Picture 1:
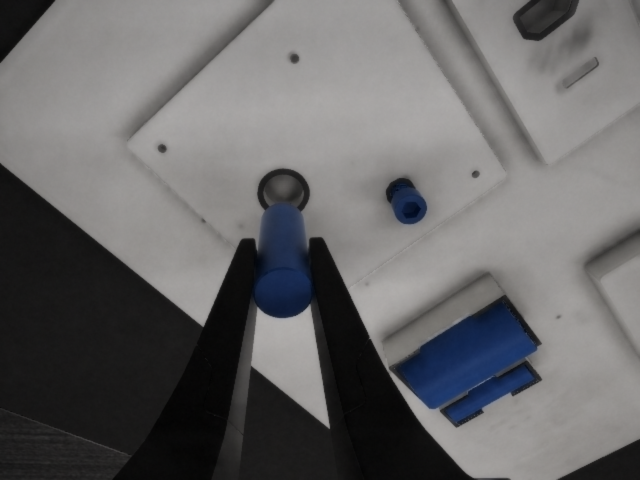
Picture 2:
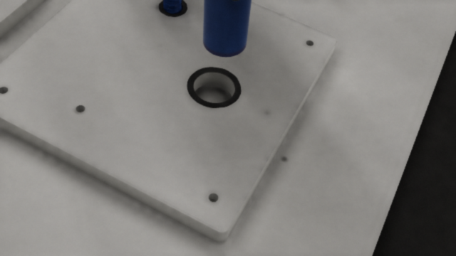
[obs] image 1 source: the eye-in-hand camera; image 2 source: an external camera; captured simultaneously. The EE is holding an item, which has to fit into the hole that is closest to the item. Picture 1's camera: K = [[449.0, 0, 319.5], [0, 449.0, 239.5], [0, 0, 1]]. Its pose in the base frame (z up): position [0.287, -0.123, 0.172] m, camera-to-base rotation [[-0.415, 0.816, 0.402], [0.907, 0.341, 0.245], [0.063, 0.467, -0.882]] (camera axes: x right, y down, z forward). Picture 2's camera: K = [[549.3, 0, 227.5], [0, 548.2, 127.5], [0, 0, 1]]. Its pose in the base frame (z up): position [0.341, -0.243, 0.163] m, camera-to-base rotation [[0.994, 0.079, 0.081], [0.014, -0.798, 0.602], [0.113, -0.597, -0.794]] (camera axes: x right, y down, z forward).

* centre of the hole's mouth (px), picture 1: (283, 193)
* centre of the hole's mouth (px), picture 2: (214, 86)
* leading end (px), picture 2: (224, 42)
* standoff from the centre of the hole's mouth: 25 mm
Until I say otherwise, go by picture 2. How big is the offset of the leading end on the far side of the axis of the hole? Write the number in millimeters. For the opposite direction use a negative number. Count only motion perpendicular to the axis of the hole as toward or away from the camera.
1
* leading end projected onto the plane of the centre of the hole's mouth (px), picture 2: (218, 86)
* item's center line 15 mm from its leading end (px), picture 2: (226, 10)
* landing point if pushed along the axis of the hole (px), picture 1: (283, 197)
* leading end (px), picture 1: (282, 222)
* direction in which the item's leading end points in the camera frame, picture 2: [-0.05, 0.60, 0.80]
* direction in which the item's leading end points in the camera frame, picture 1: [-0.09, -0.41, 0.91]
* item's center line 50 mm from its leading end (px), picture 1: (284, 293)
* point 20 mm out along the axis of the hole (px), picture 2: (219, 51)
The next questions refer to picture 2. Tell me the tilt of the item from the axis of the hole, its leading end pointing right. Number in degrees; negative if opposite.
4
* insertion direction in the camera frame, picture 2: [-0.11, 0.60, 0.79]
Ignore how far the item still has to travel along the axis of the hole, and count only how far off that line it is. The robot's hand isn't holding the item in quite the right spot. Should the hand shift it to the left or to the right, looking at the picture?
It should shift it to the left.
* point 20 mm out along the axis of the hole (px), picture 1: (283, 213)
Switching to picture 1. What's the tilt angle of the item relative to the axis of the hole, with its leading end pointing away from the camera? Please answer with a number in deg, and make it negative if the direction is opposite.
3
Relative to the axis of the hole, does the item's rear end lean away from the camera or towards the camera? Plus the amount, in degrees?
towards, 3°
